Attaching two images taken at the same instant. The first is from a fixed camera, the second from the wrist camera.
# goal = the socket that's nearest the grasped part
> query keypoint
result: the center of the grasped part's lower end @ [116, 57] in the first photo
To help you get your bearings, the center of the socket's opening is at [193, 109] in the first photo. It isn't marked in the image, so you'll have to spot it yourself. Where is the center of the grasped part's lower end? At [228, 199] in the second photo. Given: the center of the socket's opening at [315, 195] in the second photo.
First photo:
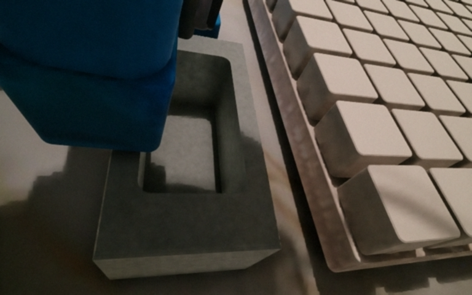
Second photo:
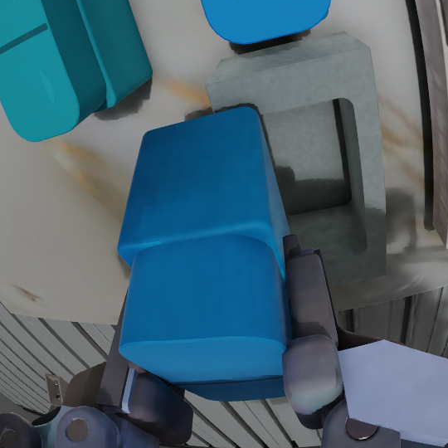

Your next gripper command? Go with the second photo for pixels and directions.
Tilt the grasped part's tail end 6.9° left and 12.4° toward the camera, pivoting on its leading end. Move the grasped part 28.6 mm right and 5.2 mm away from the camera. Then slide it straight in.
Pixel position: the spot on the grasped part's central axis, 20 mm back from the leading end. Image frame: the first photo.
[112, 11]
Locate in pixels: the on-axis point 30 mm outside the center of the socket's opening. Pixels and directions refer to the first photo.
[208, 39]
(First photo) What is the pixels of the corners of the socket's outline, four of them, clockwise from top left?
[151, 45], [229, 57], [249, 193], [136, 192]
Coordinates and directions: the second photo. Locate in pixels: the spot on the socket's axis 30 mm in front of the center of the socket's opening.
[324, 257]
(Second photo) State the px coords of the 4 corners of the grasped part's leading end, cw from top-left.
[137, 132], [255, 102], [293, 244], [210, 259]
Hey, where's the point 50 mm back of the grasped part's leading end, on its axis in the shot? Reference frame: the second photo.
[232, 355]
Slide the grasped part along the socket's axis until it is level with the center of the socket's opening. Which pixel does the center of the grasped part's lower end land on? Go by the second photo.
[231, 183]
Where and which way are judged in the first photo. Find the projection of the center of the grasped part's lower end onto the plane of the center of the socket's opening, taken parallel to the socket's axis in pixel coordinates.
[118, 79]
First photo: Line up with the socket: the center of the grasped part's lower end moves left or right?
Right
